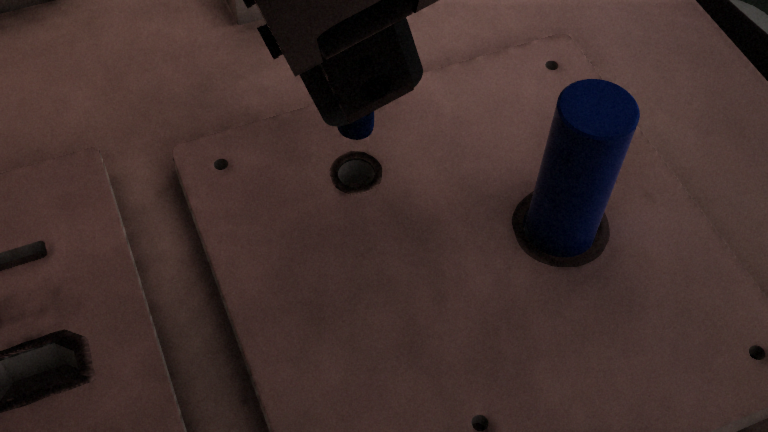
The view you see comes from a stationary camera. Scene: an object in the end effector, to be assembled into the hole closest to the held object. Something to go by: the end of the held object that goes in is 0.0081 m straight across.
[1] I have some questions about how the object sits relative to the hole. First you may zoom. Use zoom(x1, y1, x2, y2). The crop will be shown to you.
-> zoom(290, 90, 430, 230)
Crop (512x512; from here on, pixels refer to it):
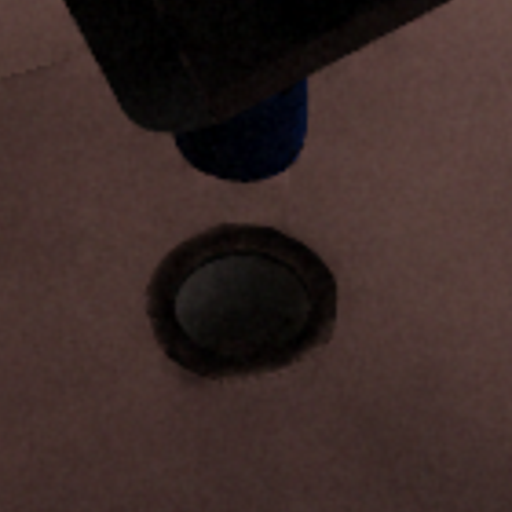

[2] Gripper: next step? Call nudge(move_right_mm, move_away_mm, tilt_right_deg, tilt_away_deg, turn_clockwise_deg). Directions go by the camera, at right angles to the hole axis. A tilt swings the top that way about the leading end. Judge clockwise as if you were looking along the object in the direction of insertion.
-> nudge(0.1, -0.4, 0, 0, 0)

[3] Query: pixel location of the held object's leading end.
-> [240, 137]

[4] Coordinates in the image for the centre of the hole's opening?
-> [242, 302]

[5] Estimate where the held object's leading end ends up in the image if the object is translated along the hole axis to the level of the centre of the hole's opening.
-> [241, 297]

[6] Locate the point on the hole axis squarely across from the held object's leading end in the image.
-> [241, 142]
